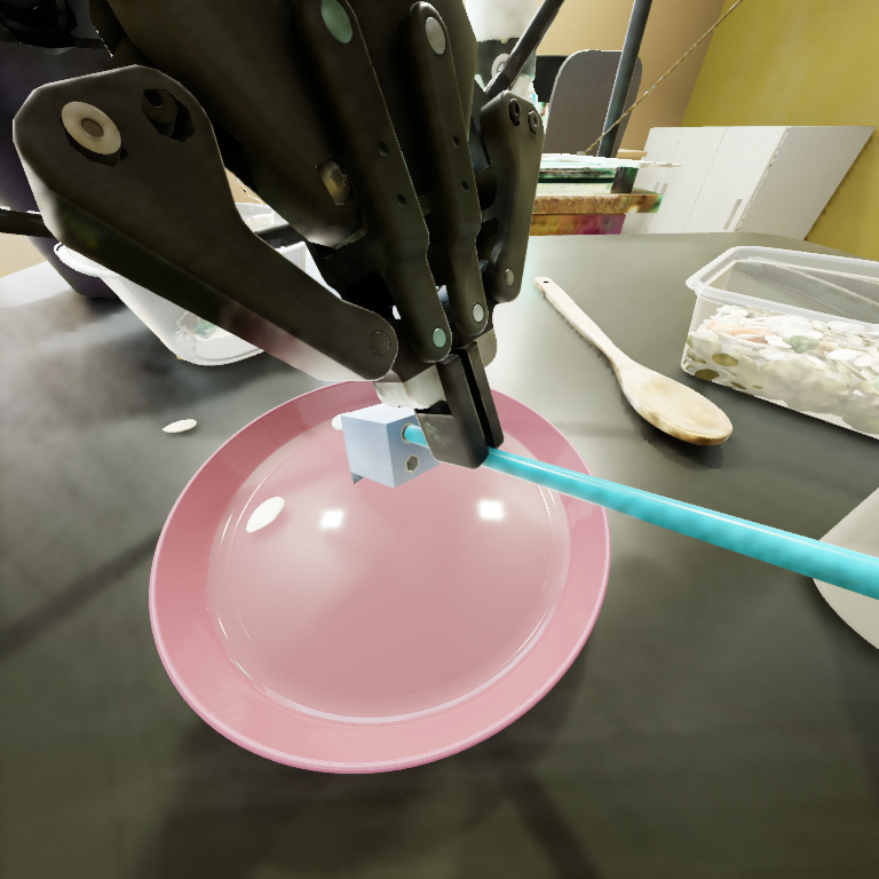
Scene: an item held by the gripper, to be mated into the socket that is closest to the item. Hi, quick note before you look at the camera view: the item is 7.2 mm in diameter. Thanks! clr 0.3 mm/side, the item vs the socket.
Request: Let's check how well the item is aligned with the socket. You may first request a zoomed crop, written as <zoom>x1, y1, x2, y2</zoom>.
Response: <zoom>370, 380, 490, 500</zoom>
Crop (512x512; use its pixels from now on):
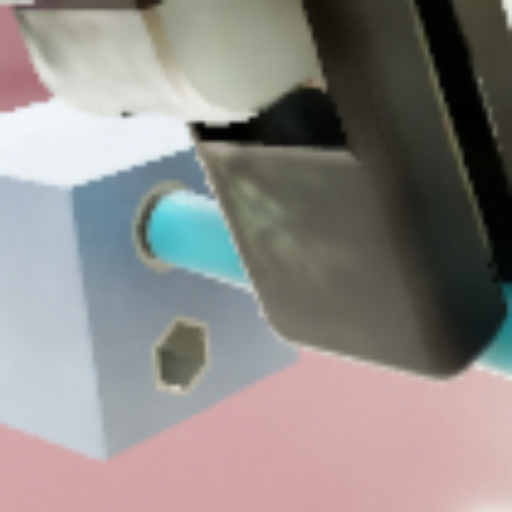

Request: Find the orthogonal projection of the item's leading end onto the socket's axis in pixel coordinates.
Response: [191, 231]

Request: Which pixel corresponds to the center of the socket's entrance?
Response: [166, 226]

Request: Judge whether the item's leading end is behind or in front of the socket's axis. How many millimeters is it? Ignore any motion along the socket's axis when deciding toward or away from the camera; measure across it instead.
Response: 3.0 mm in front

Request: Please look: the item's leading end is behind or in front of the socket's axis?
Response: In front

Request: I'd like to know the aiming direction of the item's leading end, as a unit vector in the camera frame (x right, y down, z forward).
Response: [-0.72, -0.22, 0.66]

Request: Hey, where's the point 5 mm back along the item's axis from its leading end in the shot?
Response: [205, 236]

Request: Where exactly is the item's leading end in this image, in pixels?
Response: [171, 225]

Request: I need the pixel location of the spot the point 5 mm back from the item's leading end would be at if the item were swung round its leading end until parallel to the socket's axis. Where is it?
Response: [206, 232]

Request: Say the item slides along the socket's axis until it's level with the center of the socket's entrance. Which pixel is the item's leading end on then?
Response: [145, 220]

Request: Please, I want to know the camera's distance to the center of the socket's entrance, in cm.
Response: 14.8 cm
